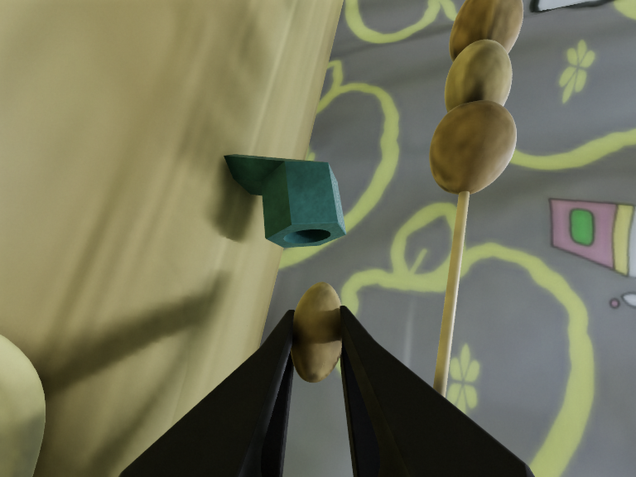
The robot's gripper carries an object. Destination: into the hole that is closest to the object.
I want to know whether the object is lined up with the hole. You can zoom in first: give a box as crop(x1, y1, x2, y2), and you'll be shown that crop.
crop(210, 190, 420, 400)
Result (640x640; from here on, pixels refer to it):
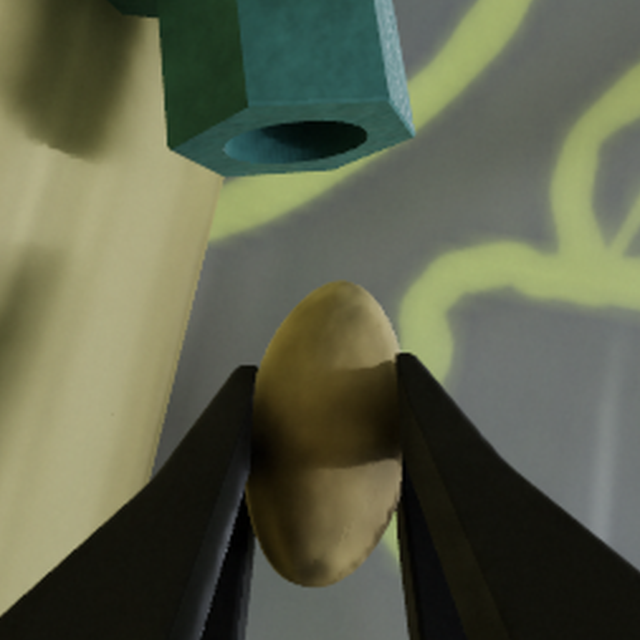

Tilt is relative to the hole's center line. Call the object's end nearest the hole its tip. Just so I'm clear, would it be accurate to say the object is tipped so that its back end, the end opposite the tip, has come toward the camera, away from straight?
Yes

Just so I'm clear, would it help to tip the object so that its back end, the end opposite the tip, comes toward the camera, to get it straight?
No

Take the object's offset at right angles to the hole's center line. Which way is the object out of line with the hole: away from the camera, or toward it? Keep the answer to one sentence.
It is out of line away from the camera.

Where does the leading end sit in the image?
(345, 284)

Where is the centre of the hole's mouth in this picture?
(297, 143)

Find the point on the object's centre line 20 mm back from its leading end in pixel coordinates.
(331, 409)

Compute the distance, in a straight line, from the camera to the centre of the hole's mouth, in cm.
12.0 cm

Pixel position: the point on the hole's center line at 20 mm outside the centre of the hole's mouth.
(312, 265)

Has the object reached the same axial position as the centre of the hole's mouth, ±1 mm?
No

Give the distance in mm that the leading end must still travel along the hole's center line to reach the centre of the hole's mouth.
23 mm

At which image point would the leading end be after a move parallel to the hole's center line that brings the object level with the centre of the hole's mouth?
(327, 148)

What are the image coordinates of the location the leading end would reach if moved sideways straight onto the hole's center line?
(314, 284)
